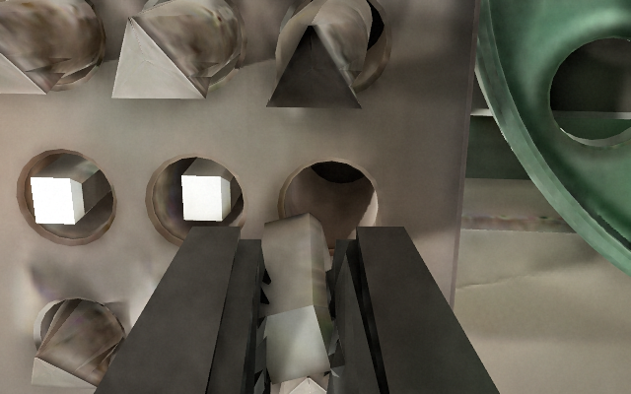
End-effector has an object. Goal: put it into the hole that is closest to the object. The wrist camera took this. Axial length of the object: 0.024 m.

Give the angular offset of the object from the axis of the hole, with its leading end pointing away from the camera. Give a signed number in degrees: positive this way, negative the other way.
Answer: +3
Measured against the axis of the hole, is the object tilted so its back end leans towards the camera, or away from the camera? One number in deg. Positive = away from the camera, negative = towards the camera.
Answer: -3
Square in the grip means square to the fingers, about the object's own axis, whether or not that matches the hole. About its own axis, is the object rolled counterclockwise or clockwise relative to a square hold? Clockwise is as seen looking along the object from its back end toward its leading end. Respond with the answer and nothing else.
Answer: counterclockwise
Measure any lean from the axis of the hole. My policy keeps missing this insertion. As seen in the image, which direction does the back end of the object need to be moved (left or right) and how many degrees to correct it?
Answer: Left, 5 degrees
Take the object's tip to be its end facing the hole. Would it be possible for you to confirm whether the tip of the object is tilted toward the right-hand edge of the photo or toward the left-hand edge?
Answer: It is tilted toward the left-hand edge.
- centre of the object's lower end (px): (298, 241)
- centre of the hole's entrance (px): (330, 207)
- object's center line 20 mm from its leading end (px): (298, 323)
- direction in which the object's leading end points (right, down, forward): [-0.02, -0.29, 0.96]
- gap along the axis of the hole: 12.1 mm
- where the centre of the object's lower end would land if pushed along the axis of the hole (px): (308, 204)
